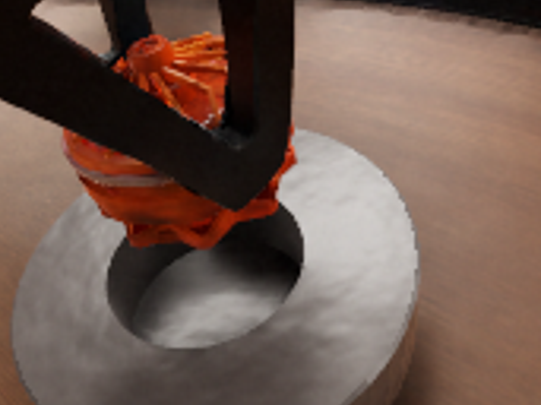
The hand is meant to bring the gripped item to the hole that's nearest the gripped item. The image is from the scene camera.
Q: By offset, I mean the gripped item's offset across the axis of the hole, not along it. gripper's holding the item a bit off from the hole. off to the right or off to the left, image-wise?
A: to the right

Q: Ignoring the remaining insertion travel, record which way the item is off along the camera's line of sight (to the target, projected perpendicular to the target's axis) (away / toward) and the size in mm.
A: Away, 7.4 mm
